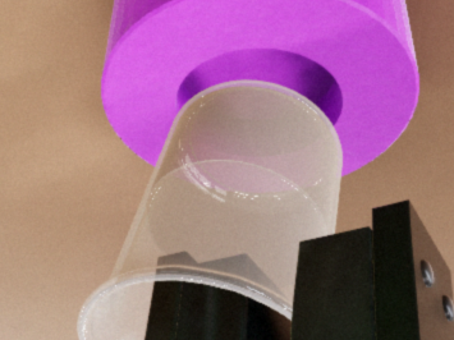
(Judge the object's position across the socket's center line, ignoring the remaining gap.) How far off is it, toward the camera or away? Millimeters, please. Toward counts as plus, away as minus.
+2.2 mm
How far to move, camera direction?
2.2 mm away from the camera.
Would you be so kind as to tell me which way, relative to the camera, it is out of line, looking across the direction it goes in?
Toward the camera
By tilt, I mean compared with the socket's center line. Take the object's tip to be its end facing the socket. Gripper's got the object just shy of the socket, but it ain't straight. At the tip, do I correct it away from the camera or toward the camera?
Toward
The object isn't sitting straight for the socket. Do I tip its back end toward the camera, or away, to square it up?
Away
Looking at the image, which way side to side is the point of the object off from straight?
Right
